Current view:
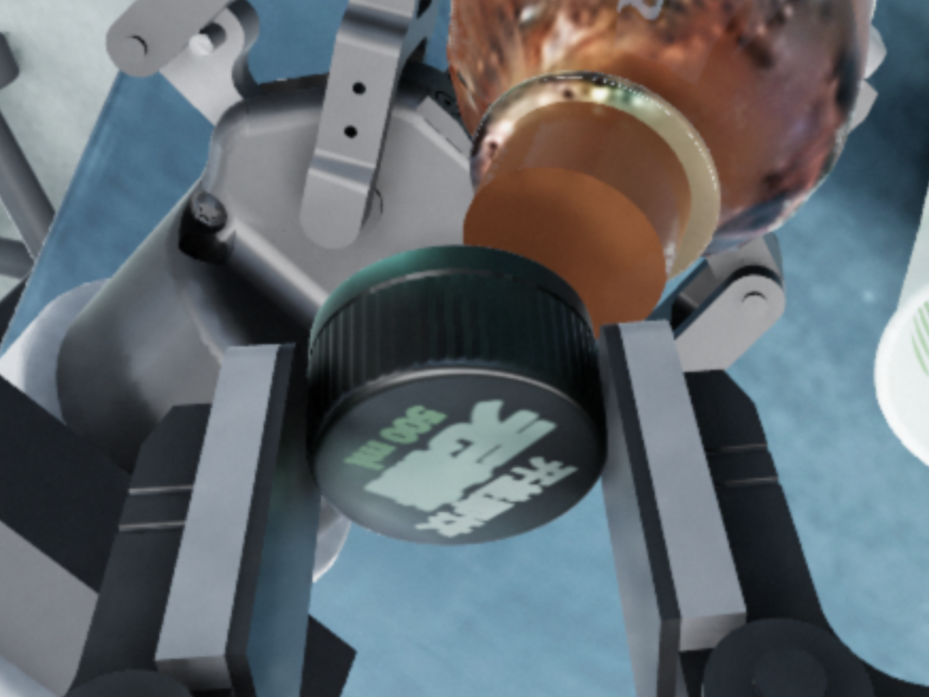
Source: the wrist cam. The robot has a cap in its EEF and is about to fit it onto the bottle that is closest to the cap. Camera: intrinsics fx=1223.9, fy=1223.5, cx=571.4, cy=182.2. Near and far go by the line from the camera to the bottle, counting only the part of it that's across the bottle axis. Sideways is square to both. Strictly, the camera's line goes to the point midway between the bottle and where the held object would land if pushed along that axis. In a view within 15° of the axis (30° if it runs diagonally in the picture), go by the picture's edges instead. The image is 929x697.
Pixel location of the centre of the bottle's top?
(561, 257)

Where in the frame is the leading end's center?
(453, 344)

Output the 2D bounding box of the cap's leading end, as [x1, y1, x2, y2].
[310, 243, 592, 432]

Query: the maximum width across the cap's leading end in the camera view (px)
283

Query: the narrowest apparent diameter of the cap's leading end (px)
188

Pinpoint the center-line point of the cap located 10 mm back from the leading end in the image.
(455, 417)

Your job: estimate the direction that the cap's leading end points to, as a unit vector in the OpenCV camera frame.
[-0.09, -0.66, 0.75]

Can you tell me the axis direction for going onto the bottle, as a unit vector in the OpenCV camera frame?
[0.28, -0.54, 0.79]

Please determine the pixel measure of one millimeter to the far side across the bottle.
6.4

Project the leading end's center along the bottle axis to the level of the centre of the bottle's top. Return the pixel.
(502, 256)

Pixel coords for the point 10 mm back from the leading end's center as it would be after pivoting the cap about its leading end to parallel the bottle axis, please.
(418, 407)

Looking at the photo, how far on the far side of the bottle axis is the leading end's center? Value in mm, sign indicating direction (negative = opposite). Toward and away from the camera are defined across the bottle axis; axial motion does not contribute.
4.2

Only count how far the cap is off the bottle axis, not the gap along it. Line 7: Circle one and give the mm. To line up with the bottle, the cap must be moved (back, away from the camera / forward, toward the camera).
Forward, toward the camera, 4.2 mm

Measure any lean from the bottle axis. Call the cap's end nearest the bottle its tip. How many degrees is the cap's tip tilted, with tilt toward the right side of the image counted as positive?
-23°

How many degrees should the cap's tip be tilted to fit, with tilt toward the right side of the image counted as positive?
23°

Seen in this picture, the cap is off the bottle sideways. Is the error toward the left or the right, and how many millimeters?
Toward the left, 6.2 mm
